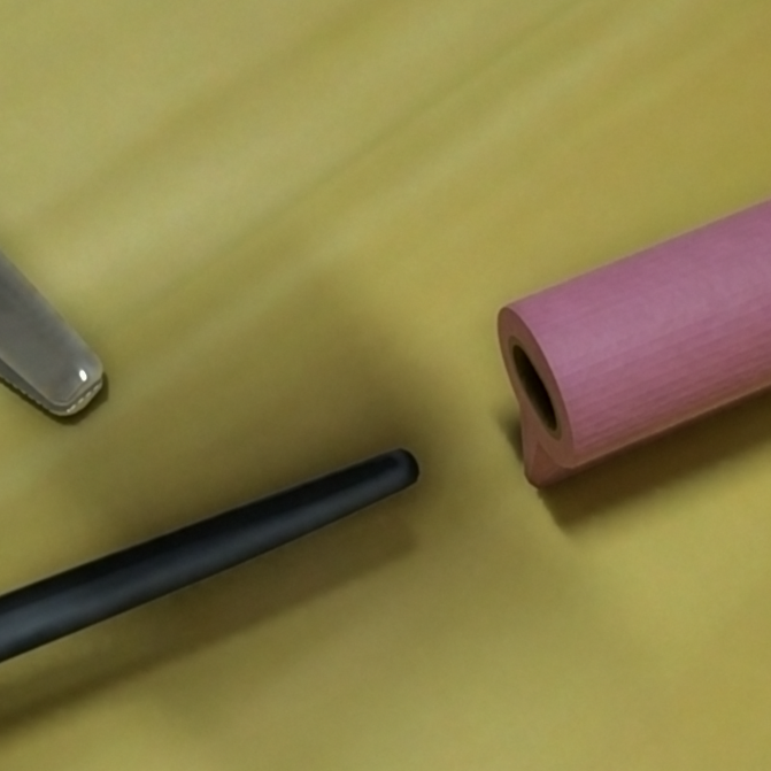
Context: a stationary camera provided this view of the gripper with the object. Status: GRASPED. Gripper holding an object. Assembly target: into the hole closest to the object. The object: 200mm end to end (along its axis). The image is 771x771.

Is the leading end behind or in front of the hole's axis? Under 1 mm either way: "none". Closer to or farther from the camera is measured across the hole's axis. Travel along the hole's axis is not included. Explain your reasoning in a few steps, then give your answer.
Leading end at (417, 461), hole at (534, 387)
Gap along the axis ≈ 14.2 mm
Pushed straight in, it lands at (543, 409)
Its miss has a component of 0.4 px toward the viewer
Scale that way ≈ 2.46 px/mm
Offset = 0.4 / 2.46 = 0.2 mm
Answer: none
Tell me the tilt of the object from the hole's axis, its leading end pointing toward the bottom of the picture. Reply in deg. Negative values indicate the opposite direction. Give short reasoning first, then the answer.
Leading end at (417, 461)
30 mm back along its center line: (135, 571)
If it were straight, that would be at (138, 577)
The difference has a component of 5.9 px toward the top of the picture
At about 10.21 px/mm, that's 5.9 / 10.21 = 0.6 mm
Its tail end leans asin(0.6 / 30) = 1° that way, so its leading end points toward the bottom of the picture
Answer: 1
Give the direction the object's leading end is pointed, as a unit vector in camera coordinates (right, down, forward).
[0.92, -0.36, 0.16]
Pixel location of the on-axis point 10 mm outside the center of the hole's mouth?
(445, 424)
